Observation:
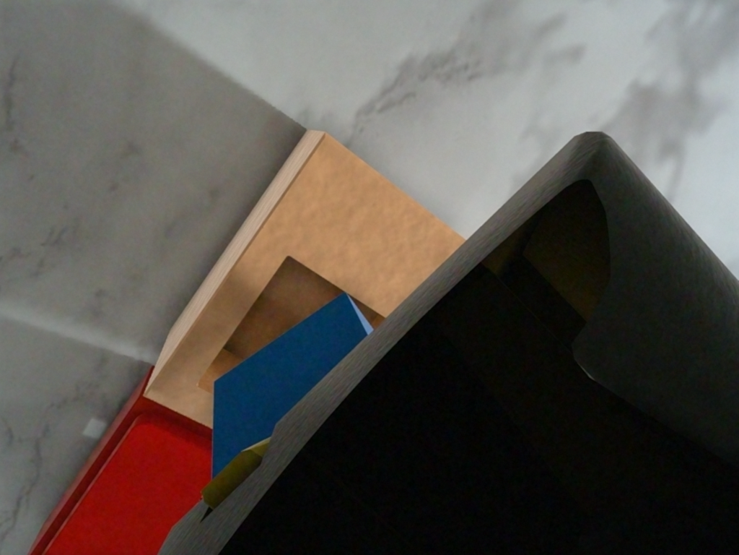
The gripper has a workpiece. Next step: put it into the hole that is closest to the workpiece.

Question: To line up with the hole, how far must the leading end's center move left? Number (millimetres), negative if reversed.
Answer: +2

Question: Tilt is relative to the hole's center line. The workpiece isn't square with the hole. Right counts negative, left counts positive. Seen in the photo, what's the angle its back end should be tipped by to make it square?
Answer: 2°

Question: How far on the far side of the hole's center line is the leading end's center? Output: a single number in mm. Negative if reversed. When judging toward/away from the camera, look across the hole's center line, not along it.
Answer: 0

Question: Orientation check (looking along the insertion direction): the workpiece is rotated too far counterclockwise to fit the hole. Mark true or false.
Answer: False

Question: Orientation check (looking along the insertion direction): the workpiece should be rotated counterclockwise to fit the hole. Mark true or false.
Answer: True

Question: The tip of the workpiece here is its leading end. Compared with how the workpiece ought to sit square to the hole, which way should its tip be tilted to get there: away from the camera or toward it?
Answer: Away from the camera

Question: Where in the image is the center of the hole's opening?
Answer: (308, 360)

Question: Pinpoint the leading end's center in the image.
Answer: (322, 386)

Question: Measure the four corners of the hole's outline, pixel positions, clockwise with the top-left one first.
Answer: (287, 254), (414, 336), (327, 452), (195, 385)

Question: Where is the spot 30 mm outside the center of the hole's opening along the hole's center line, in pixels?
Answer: (325, 434)

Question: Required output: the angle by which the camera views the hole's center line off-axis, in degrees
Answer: 27°

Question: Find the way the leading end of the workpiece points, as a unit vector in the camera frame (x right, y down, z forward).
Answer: [-0.26, -0.40, 0.88]

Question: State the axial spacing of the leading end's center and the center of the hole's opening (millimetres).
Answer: 13 mm

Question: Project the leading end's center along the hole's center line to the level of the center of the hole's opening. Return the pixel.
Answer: (316, 360)
